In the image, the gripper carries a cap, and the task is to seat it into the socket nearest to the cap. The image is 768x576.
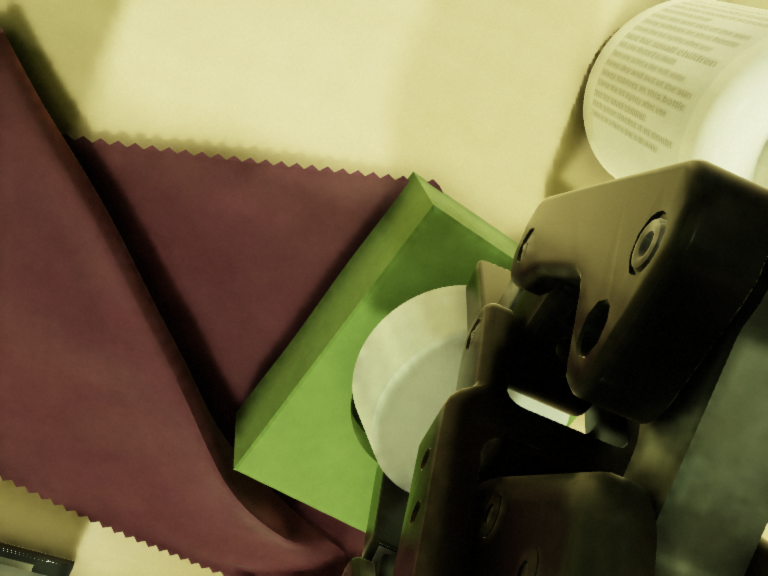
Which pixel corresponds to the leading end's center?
[448, 372]

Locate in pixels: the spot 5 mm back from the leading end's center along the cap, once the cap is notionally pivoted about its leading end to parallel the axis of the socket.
[452, 384]

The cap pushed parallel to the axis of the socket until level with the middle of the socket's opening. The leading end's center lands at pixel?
[428, 326]

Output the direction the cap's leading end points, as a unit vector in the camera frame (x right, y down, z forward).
[-0.25, -0.44, 0.86]

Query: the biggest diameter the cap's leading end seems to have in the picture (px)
197 px

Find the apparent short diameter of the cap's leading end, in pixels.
156 px

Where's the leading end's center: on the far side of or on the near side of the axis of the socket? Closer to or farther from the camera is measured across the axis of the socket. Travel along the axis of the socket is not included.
Near side

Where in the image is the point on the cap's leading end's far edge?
[473, 442]

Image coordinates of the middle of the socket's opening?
[441, 404]

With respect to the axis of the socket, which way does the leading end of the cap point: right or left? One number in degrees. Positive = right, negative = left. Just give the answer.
-5.0

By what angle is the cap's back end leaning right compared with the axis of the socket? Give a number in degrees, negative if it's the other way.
5.0

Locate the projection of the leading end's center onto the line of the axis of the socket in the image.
[461, 456]

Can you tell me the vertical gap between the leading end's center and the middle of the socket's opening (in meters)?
0.023 m

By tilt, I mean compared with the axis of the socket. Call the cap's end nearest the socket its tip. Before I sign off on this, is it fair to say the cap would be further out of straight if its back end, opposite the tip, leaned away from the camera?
Yes

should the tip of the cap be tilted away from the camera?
yes

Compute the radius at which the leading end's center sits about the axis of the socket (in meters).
0.024 m
